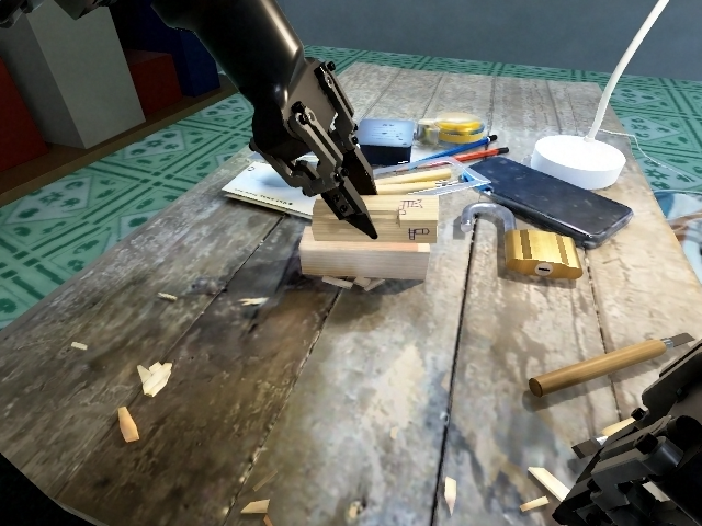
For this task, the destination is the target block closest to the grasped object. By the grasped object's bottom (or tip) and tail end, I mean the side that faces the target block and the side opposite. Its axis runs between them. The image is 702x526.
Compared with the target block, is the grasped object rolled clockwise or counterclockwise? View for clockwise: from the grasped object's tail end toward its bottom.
Clockwise
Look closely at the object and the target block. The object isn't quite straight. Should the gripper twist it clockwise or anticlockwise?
anticlockwise
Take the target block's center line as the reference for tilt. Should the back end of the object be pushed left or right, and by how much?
Right, 8°
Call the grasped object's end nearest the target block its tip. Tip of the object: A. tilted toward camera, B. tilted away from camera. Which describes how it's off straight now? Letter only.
B
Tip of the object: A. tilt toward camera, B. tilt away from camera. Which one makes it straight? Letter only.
A
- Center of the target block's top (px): [364, 238]
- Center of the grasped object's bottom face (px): [376, 229]
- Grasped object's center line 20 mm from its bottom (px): [373, 211]
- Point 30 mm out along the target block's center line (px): [365, 208]
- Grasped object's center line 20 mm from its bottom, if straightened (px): [377, 209]
